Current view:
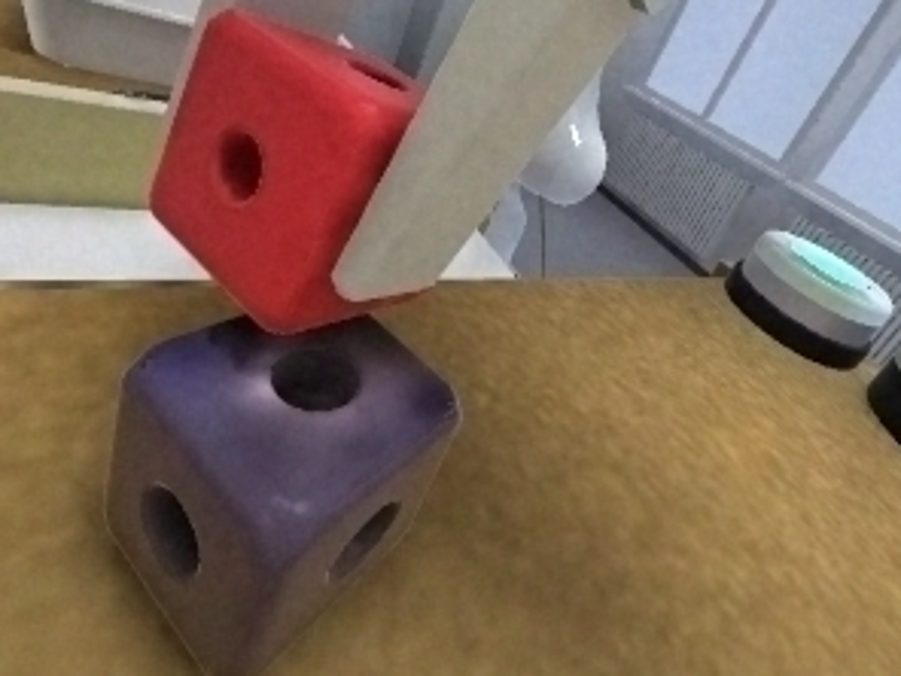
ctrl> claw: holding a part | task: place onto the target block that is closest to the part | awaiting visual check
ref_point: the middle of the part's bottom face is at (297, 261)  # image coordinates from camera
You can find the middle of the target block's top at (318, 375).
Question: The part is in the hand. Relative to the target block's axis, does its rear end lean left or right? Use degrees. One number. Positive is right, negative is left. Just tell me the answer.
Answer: +6
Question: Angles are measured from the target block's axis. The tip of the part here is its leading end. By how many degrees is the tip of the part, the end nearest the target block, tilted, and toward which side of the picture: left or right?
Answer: 6° to the left
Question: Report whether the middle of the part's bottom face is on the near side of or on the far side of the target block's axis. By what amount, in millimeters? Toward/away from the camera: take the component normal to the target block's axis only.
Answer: Far side, 19.0 mm
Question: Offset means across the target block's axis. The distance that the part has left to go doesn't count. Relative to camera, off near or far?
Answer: Far
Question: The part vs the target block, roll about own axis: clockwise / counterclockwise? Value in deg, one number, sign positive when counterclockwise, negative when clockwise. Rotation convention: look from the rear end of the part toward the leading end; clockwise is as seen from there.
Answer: -1
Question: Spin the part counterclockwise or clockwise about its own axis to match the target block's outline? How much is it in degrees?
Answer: Counterclockwise, 1°
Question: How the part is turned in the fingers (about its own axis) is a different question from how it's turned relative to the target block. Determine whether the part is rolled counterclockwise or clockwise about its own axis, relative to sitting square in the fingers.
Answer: Clockwise
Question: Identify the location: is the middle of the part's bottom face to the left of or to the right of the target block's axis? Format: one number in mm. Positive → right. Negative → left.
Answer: -7.7
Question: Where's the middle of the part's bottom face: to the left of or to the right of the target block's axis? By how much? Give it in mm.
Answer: Left, 7.7 mm
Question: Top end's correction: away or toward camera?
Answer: toward
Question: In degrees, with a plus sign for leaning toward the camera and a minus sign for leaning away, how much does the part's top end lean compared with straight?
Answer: -6°
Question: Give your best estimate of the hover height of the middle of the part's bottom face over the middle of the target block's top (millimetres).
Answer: 4.7 mm
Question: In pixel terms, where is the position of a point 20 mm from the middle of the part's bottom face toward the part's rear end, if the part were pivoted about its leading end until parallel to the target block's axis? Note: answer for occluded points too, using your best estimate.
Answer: (328, 153)
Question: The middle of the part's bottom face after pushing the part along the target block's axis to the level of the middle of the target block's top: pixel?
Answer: (290, 283)
